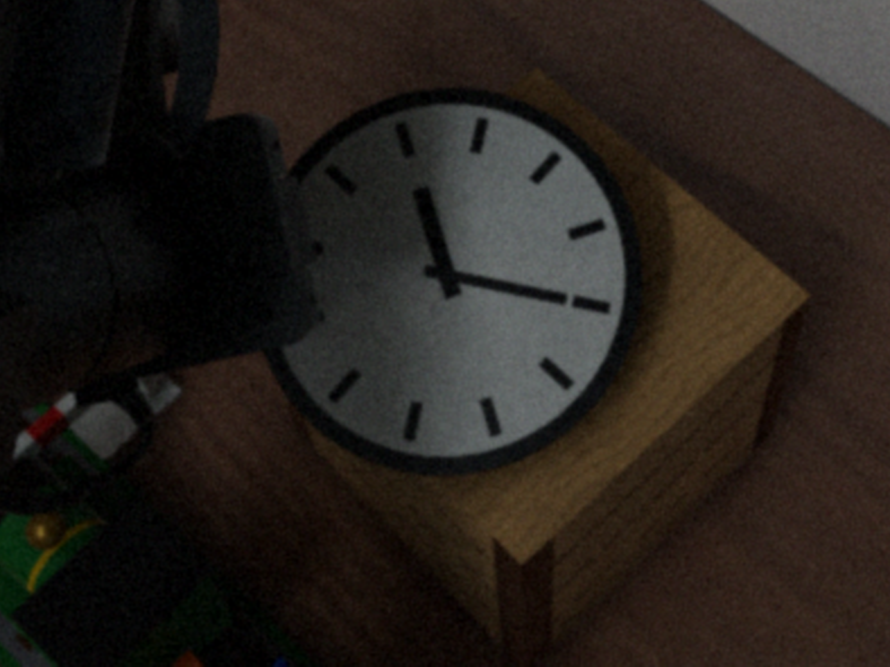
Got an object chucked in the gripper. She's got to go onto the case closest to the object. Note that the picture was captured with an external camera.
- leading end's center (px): (448, 278)
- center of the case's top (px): (530, 290)
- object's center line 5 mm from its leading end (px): (447, 276)
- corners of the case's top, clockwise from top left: (247, 285), (537, 65), (812, 295), (521, 566)
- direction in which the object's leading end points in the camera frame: [0.01, 0.27, 0.96]
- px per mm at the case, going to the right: 2.8
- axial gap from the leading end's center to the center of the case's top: 23 mm
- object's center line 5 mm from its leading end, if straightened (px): (447, 271)
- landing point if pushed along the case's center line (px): (451, 310)

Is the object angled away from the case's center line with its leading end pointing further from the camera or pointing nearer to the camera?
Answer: further

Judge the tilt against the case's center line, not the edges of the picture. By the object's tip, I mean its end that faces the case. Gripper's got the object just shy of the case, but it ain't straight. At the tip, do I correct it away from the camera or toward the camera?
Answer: Toward

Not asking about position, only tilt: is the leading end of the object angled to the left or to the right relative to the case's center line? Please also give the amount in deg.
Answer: right, 2.9°

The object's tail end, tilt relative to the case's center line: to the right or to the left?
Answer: left

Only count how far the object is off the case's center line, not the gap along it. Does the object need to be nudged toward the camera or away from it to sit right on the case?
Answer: Away from it

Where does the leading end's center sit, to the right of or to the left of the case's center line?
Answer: left

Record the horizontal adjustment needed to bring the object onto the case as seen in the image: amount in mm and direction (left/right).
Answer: 29 mm right

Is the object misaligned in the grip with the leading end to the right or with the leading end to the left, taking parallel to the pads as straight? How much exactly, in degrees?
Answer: Can't tell exactly from this view: probably between 21.0° left and 7.0° right. A closer look or another angle would help.
